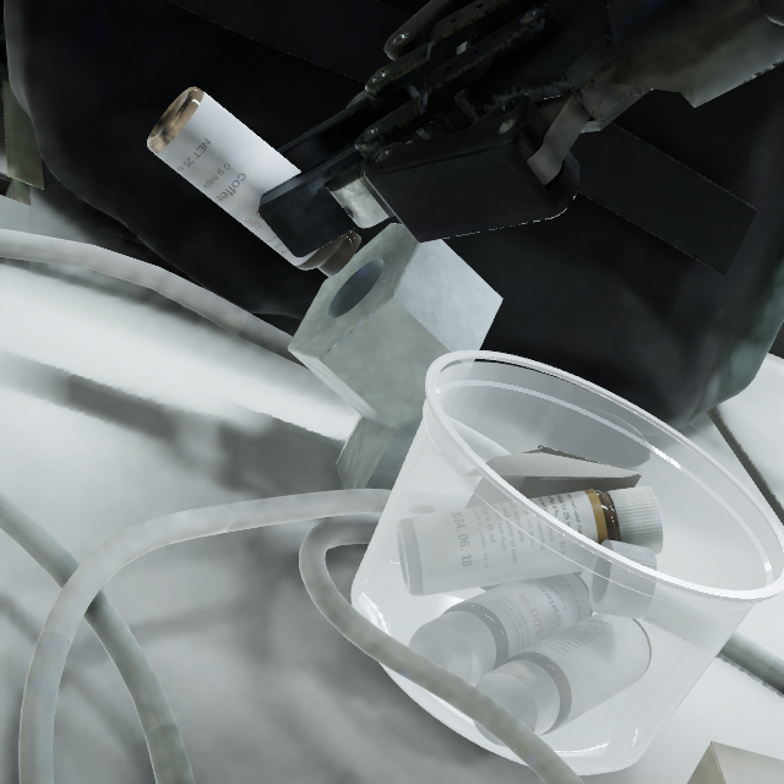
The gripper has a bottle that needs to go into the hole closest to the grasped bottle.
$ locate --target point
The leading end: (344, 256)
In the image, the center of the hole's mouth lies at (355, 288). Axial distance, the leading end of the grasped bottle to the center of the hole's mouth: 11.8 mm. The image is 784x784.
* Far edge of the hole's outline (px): (347, 280)
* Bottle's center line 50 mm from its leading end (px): (220, 156)
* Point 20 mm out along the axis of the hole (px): (311, 246)
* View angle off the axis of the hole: 72.0°
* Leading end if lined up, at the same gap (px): (329, 264)
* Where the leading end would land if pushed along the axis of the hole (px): (370, 281)
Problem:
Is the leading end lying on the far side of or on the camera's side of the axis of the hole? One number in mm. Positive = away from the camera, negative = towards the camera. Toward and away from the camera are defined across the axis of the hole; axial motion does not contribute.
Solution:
-6
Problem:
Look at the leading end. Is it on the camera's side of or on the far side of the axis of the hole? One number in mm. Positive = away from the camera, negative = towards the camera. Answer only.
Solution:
-6
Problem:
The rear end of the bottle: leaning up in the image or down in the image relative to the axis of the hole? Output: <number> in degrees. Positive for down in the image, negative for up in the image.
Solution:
+4.0
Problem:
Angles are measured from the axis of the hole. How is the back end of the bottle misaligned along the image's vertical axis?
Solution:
Tilted down
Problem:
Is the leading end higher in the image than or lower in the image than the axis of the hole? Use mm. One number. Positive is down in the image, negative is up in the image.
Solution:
-5
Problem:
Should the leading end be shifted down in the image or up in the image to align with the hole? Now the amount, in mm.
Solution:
Down, 5 mm
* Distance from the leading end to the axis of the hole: 8 mm
